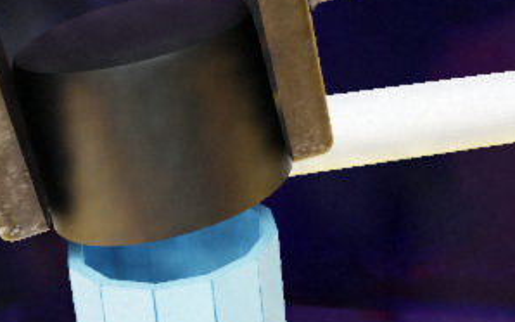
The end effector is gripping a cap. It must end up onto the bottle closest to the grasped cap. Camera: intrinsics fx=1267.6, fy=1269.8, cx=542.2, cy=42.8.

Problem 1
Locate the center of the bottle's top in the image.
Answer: x=173, y=235
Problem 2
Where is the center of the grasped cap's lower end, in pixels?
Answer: x=175, y=188
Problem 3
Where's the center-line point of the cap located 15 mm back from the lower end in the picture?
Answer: x=152, y=101
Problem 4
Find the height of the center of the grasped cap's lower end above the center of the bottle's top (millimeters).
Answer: 5.4
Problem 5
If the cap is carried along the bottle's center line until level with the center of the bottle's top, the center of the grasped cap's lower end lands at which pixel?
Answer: x=179, y=219
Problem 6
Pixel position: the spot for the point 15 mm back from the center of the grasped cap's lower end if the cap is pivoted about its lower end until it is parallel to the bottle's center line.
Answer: x=165, y=101
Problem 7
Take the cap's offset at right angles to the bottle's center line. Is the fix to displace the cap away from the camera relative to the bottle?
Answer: No
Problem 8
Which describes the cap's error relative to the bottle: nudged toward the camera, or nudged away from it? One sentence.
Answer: It's nudged away from the camera.
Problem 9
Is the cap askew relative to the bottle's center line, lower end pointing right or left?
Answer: Right
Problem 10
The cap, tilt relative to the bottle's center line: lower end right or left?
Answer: Right
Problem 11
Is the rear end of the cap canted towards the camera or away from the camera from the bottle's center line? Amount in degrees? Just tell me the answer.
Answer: 4° away
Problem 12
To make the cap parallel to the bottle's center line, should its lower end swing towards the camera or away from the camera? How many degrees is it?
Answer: 4° away
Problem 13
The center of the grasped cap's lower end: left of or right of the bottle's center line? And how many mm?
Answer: 1.2 mm right
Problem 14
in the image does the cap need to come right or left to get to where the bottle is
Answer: left
